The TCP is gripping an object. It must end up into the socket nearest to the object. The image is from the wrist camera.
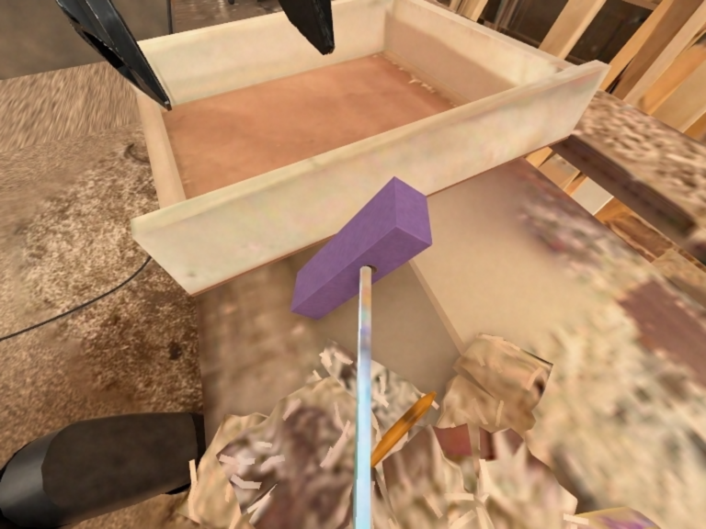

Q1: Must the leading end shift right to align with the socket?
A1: Yes

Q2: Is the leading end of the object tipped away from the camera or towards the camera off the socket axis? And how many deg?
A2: Away, 7.6°

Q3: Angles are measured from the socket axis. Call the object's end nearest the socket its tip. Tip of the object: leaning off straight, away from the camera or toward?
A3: Away

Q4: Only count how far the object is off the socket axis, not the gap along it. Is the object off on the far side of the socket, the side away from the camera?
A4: No
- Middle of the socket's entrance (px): (368, 269)
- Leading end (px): (365, 267)
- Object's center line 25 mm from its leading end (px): (365, 304)
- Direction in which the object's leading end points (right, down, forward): [0.04, -0.74, 0.67]
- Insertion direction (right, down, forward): [0.05, -0.82, 0.57]
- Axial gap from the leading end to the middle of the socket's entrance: 0.6 mm
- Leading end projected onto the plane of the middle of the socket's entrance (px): (365, 267)
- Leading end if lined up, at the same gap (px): (368, 270)
